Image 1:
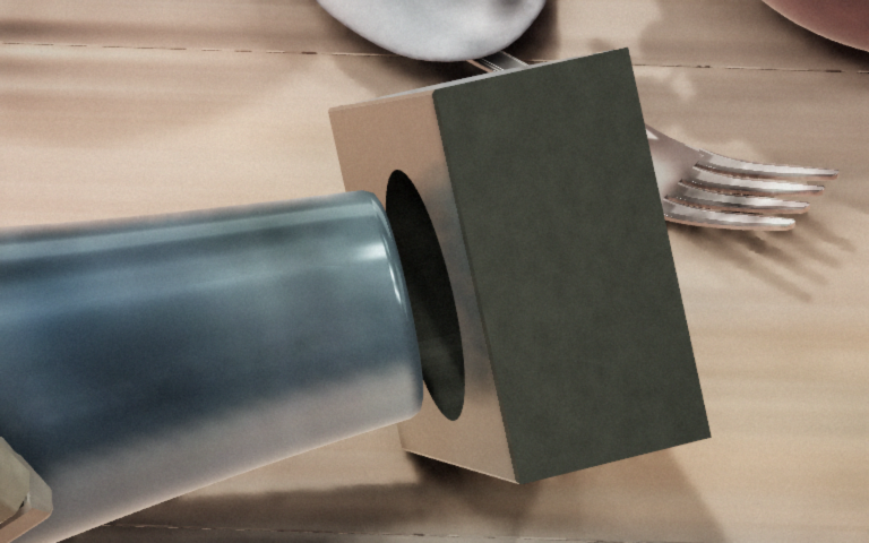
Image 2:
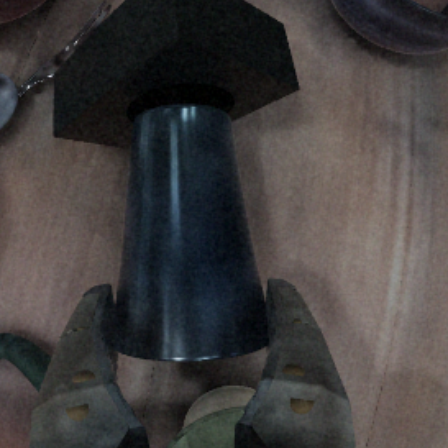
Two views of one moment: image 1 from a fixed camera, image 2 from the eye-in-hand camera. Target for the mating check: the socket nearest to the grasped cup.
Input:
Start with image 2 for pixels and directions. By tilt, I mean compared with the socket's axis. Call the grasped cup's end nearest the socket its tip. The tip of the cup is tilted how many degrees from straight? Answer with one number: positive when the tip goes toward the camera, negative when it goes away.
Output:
+4°

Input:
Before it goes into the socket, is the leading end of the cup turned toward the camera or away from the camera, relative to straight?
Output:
toward

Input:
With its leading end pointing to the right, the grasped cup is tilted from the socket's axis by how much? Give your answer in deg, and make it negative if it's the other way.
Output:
+5

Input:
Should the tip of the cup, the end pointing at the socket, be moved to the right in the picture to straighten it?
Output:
No
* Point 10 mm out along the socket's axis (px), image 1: (378, 306)
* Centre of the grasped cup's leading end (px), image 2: (182, 119)
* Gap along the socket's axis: 5 mm
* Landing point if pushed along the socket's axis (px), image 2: (181, 109)
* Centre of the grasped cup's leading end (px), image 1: (400, 301)
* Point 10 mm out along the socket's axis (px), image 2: (182, 128)
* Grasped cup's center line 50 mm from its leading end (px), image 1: (163, 352)
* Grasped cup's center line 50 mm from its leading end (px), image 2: (185, 221)
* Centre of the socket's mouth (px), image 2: (180, 109)
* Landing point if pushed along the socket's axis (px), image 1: (424, 295)

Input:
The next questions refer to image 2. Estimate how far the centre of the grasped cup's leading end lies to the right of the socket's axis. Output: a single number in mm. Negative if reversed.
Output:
0
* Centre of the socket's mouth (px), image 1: (424, 295)
